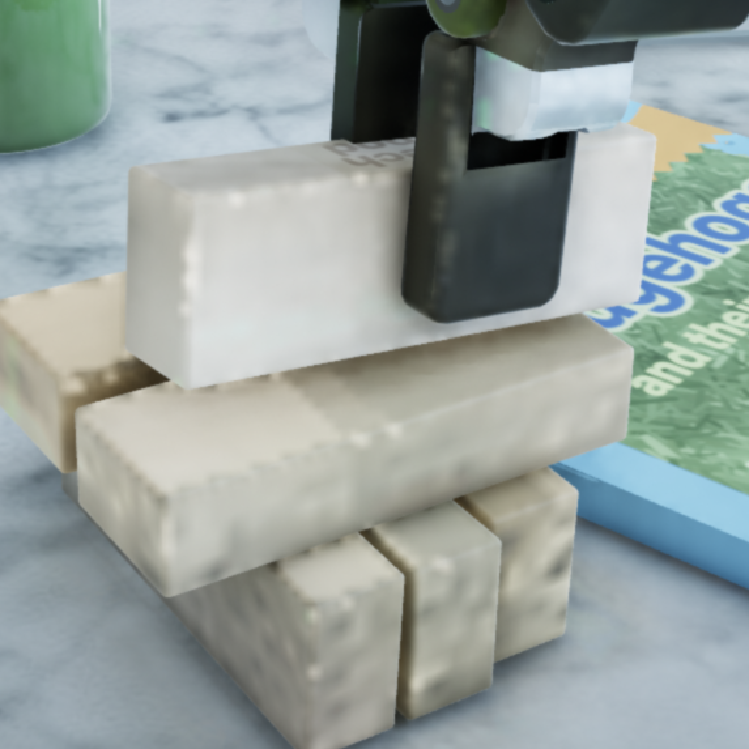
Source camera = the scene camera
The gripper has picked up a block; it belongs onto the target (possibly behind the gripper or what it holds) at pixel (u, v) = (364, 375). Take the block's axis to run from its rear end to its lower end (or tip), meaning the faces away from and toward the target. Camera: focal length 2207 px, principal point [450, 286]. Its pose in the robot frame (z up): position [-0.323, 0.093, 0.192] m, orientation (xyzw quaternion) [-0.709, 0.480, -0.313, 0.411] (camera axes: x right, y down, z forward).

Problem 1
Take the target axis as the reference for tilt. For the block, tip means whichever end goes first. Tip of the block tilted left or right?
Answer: Left
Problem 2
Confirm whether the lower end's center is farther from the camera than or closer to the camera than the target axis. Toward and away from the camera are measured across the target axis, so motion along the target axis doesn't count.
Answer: Farther
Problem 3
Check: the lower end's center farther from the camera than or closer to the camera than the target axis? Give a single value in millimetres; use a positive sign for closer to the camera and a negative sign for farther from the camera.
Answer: -2
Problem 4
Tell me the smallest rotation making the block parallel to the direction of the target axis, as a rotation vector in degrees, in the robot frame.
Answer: [1, -8, 0]
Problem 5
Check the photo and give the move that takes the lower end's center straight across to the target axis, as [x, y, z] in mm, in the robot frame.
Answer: [-3.5, 2.8, 0.0]
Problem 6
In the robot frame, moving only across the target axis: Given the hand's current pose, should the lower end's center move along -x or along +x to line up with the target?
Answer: -x
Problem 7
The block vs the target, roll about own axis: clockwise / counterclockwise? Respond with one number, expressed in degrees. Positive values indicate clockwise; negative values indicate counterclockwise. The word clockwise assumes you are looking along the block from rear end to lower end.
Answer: -1
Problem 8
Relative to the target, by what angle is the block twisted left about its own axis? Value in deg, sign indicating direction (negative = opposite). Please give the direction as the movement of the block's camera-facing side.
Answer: -1
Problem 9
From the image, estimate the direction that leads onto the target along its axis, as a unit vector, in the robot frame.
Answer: [0.00, 0.00, -1.00]
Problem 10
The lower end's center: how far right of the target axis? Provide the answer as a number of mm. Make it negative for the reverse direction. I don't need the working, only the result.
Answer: 4
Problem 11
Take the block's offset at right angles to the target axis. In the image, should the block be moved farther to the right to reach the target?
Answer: No
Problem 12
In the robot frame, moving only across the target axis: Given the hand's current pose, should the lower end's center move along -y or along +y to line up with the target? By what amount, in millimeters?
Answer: +y, 3 mm
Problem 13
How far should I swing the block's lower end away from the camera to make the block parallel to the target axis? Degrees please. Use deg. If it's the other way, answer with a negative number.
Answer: 8
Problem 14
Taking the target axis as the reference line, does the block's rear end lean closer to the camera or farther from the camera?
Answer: Farther
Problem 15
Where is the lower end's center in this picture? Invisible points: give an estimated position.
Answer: [395, 325]
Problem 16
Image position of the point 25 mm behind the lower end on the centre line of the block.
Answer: [408, 148]
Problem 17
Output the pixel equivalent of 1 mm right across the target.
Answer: 7.4
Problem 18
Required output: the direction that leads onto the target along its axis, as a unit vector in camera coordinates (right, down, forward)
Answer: [-0.05, 0.88, 0.47]
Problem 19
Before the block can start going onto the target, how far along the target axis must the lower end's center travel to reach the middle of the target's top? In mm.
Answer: 7 mm
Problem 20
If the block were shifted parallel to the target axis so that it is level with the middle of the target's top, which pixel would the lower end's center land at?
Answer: [393, 368]
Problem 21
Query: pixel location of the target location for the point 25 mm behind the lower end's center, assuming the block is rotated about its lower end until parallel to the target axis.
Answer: [402, 156]
